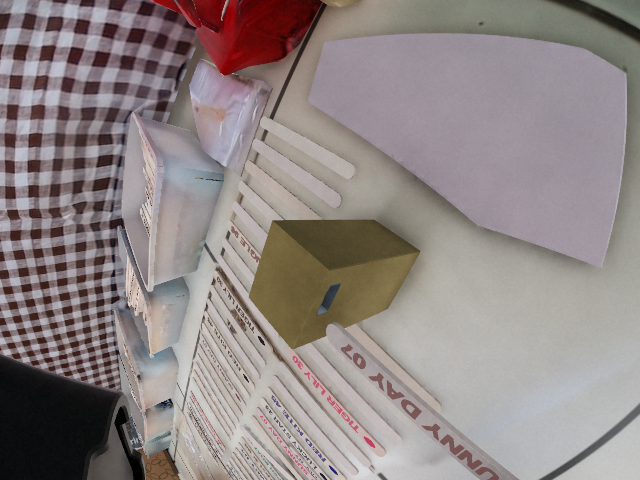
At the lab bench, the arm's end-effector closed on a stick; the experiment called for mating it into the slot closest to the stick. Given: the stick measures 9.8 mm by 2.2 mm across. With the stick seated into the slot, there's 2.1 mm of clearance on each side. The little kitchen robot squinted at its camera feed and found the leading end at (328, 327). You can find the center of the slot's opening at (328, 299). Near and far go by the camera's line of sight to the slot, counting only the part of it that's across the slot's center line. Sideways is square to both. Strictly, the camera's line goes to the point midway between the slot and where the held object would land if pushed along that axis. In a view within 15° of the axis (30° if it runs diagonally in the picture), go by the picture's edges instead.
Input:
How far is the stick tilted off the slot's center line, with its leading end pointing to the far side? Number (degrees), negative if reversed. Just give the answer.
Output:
4

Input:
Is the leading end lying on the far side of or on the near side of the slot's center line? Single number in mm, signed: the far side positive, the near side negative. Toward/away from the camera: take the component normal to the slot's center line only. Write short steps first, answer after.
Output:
Leading end at (328, 327), slot at (328, 299)
Gap along the axis ≈ 7.2 mm
Pushed straight in, it lands at (315, 314)
Its miss has a component of 1.6 px to the far side
Scale that way ≈ 1.15 px/mm
Offset = 1.6 / 1.15 = 1.4 mm
Final answer: 1.4

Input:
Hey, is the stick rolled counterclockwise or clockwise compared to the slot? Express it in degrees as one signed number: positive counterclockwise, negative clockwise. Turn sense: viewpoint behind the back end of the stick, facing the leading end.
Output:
12

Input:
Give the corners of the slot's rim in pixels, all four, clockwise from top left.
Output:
(329, 286), (340, 283), (327, 311), (316, 315)

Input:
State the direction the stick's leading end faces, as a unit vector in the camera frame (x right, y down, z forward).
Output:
[-0.62, -0.48, 0.62]

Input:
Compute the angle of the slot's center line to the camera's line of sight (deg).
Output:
64°

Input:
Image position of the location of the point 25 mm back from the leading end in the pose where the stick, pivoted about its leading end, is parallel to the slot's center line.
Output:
(376, 374)
